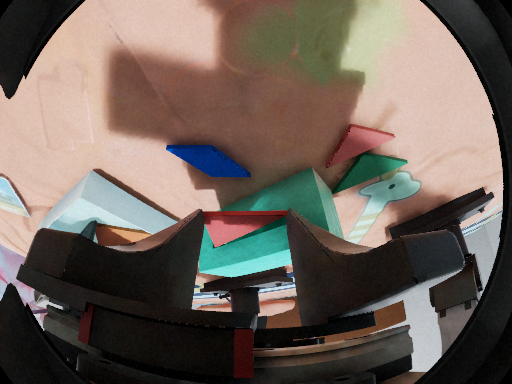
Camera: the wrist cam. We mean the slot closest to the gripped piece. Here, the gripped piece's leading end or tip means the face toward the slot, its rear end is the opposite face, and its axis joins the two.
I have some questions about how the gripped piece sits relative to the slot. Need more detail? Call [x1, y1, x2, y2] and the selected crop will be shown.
[170, 130, 340, 300]
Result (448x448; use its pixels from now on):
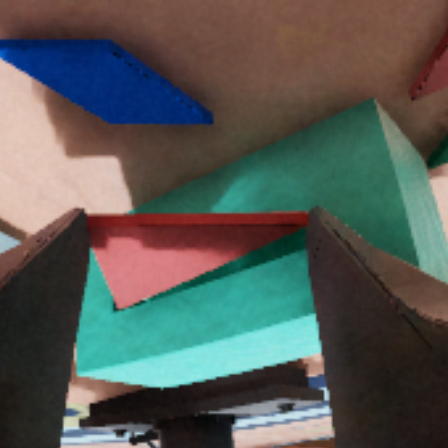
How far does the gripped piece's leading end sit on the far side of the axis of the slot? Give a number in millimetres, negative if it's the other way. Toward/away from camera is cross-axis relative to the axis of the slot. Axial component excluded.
-3
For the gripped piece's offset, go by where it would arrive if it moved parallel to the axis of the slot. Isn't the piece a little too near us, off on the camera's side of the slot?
Yes
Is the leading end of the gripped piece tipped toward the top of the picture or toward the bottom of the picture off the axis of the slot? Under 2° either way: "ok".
ok
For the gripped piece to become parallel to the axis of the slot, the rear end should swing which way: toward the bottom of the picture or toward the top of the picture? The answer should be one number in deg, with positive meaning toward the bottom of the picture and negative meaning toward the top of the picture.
0.8
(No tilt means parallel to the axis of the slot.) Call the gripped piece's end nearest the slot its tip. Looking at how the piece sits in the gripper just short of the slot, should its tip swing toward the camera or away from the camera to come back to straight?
Its tip should swing 10.4° away from the camera.
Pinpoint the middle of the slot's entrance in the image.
(207,270)
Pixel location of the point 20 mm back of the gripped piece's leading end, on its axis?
(150,248)
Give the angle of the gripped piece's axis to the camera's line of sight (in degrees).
52.1
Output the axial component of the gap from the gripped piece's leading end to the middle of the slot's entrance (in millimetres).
7
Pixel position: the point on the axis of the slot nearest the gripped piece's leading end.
(193,265)
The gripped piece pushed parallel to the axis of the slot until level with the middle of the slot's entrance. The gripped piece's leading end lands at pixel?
(213,274)
